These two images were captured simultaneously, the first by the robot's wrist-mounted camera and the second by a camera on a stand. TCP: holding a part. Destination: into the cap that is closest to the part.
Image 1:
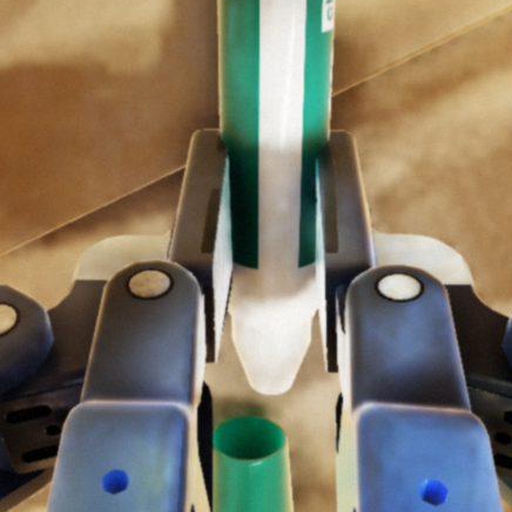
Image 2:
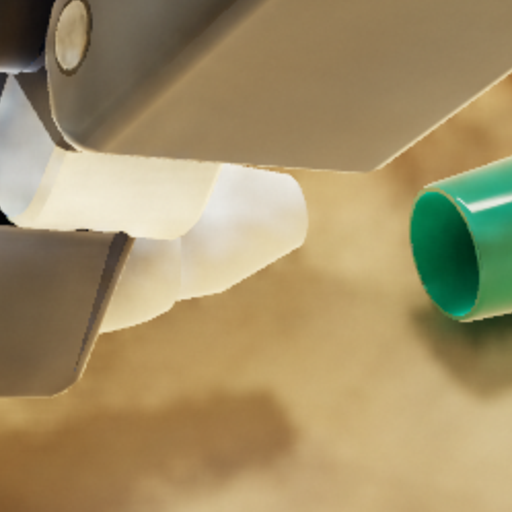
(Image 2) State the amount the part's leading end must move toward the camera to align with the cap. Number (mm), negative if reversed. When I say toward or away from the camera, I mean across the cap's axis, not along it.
-2
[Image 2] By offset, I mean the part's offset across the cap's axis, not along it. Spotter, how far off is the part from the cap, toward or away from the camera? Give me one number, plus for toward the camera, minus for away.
+2 mm
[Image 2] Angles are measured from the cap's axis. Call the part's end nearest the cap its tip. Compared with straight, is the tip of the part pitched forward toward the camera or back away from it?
The tip is pitched back away from the camera.
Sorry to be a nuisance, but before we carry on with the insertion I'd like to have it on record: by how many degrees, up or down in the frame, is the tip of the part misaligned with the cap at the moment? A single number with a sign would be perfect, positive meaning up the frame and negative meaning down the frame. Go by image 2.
-3.6°
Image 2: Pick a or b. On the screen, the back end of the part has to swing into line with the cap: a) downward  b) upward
a
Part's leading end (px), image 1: (270, 382)
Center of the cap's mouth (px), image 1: (247, 437)
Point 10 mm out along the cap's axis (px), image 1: (247, 395)
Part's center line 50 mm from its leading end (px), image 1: (274, 127)
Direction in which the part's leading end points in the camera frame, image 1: [0.02, 0.92, 0.39]
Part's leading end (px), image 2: (290, 210)
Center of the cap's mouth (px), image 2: (444, 253)
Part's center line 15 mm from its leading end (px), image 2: (164, 233)
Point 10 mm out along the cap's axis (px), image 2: (368, 274)
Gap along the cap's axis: 18 mm
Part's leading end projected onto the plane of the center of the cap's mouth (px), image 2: (431, 175)
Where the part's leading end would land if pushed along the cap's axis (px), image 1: (271, 461)
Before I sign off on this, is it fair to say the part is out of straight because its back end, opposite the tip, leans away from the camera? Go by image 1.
No
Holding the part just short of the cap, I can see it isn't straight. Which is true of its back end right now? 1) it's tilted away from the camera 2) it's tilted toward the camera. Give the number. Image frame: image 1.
2
